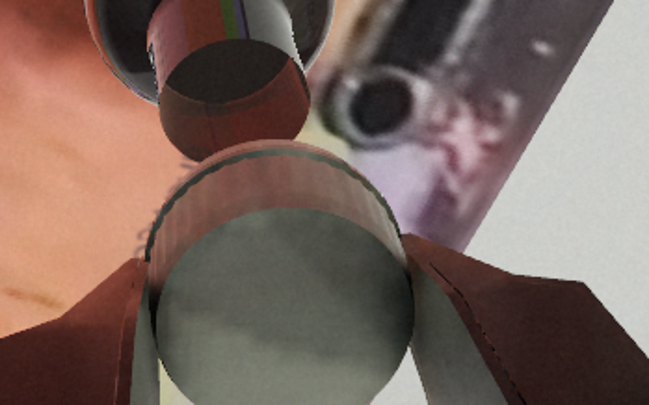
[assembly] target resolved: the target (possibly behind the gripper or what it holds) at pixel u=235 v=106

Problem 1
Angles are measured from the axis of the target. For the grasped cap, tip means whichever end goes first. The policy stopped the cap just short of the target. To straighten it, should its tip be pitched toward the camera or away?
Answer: Its tip should be pitched toward the camera.
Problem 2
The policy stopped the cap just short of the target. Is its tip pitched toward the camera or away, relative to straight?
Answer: Its tip is pitched away from the camera.
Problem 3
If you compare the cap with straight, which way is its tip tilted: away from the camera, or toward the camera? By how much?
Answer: Away from the camera, 14 degrees
